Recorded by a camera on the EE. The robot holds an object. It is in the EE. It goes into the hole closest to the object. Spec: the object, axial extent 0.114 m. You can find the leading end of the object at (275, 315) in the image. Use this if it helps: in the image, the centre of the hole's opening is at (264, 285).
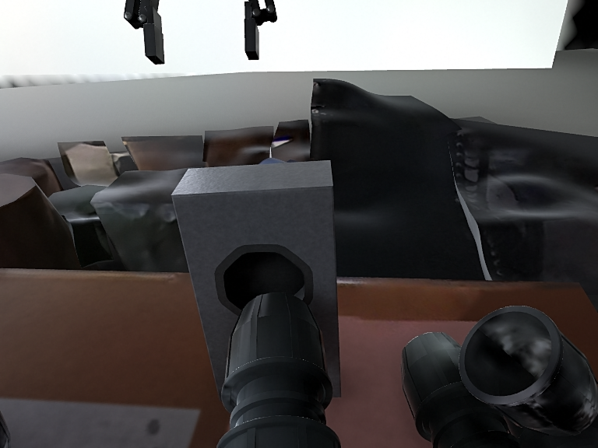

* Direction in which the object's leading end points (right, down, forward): [-0.06, -0.58, 0.82]
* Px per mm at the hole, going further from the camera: 1.6
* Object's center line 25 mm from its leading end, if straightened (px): (272, 352)
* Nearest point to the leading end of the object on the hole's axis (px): (262, 297)
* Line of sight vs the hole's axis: 37°
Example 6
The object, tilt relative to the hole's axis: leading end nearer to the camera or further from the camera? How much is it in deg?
6° nearer
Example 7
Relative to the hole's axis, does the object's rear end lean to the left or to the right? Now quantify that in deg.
6° right
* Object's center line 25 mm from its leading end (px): (276, 356)
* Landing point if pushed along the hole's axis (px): (277, 303)
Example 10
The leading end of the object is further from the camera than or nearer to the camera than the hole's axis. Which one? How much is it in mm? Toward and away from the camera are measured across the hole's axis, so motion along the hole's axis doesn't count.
10.3 mm further
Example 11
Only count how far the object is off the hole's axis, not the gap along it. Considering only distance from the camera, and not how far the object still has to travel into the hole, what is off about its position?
It is too far from the camera
